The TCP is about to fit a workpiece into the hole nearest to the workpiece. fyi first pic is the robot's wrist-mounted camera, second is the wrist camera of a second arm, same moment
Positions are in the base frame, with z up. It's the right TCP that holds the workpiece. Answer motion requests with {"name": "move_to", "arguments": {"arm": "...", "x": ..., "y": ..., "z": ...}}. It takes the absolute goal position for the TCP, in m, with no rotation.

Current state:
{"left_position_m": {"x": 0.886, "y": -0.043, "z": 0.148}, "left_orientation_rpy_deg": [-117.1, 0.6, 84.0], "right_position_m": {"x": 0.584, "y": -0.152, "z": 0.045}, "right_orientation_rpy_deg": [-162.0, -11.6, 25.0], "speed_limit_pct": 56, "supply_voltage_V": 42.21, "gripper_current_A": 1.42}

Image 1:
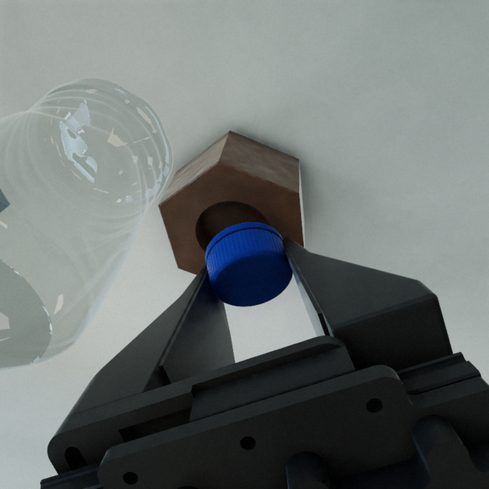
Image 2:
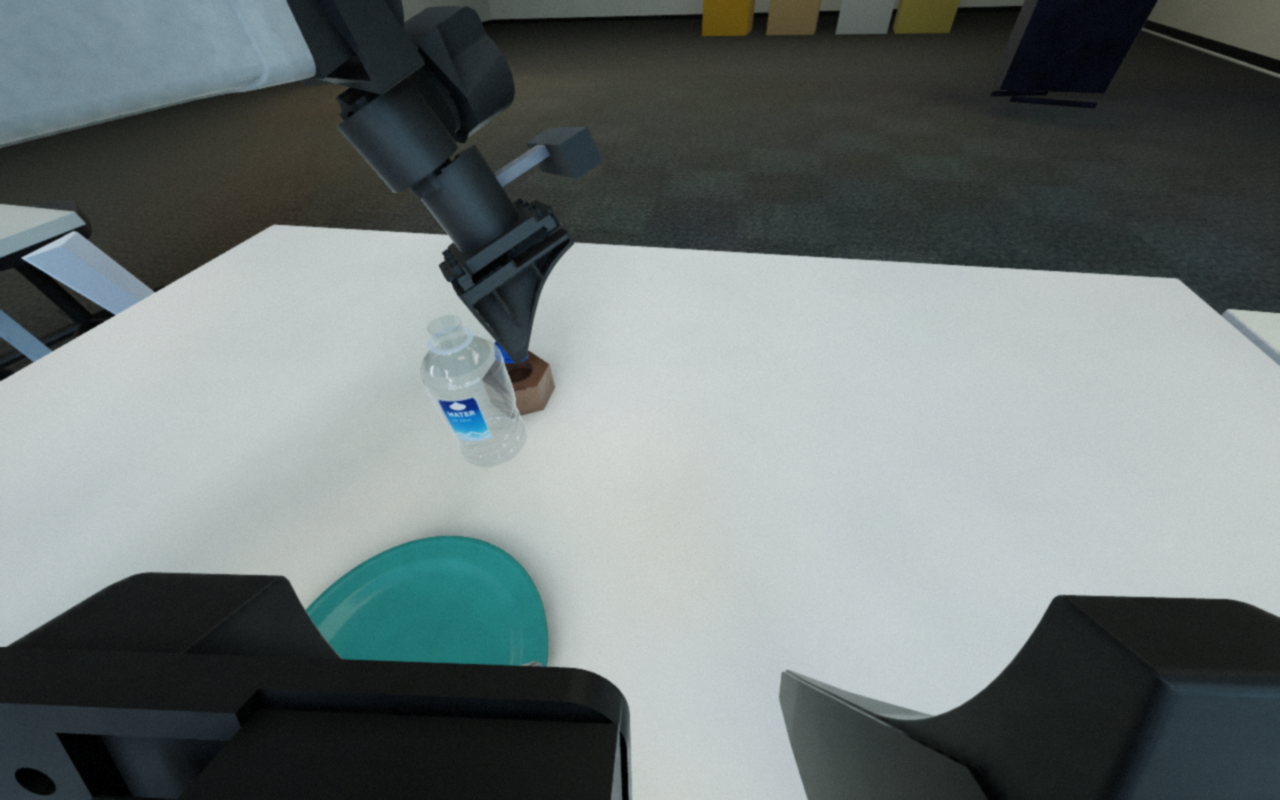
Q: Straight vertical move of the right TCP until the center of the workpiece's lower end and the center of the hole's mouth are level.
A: {"name": "move_to", "arguments": {"arm": "right", "x": 0.584, "y": -0.152, "z": 0.032}}
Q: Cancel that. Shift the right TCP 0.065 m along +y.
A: {"name": "move_to", "arguments": {"arm": "right", "x": 0.584, "y": -0.087, "z": 0.045}}
